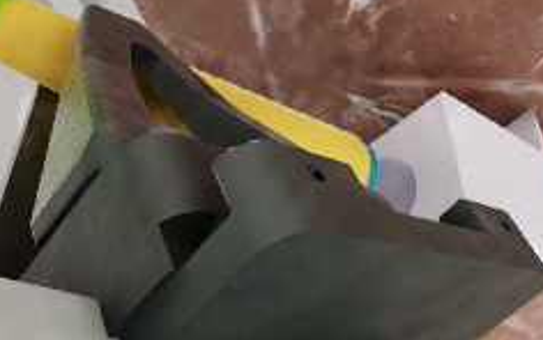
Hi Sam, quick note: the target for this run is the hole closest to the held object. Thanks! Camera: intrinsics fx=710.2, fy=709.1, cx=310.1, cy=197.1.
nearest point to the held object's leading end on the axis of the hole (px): (354, 189)
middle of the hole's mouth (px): (380, 201)
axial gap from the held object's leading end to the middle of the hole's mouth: 10.8 mm
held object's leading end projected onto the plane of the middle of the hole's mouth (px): (374, 196)
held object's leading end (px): (348, 184)
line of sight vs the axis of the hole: 50.4 degrees
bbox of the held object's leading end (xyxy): [318, 143, 380, 227]
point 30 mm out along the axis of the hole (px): (303, 166)
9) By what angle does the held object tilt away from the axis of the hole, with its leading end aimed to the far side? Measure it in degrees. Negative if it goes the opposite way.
0.6
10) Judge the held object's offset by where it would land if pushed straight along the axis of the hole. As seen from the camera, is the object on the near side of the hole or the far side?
far
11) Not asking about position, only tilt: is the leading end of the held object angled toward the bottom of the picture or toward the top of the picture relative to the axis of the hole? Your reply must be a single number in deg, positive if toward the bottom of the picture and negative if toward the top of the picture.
0.4
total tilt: 0.7 degrees
